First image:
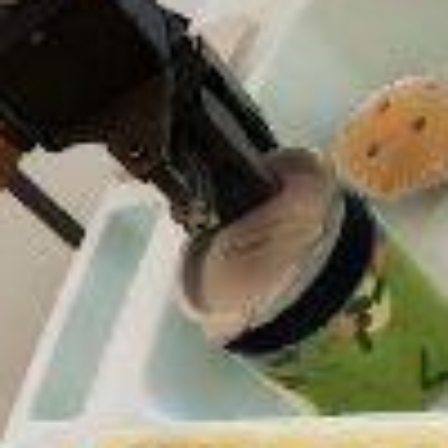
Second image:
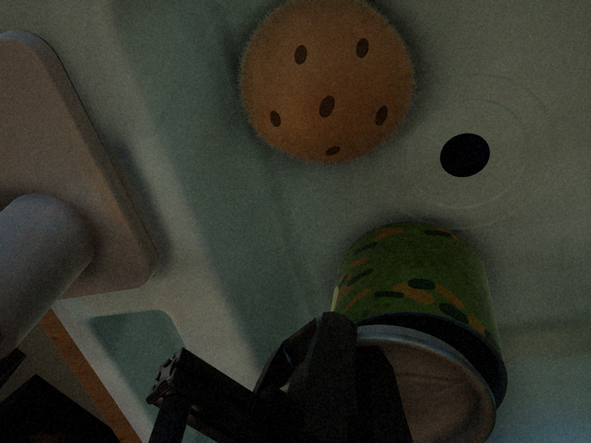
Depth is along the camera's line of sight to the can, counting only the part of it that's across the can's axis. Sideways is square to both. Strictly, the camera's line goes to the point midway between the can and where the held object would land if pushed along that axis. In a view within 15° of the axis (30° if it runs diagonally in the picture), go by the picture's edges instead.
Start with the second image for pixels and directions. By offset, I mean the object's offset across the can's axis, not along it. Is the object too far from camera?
No
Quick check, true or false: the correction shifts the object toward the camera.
False
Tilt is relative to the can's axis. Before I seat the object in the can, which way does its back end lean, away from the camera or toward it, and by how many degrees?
Away from the camera, by 2.4 degrees.
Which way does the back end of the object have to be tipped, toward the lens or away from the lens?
Toward the lens
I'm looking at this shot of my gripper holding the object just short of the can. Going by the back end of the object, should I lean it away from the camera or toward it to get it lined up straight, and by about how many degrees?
Toward the camera, 2.4°
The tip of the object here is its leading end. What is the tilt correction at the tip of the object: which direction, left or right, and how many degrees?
Left, 2.8°
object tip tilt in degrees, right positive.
2.8
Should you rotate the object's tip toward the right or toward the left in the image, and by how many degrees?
Toward the left, 2.8°
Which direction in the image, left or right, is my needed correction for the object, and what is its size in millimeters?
Right, 6.6 mm
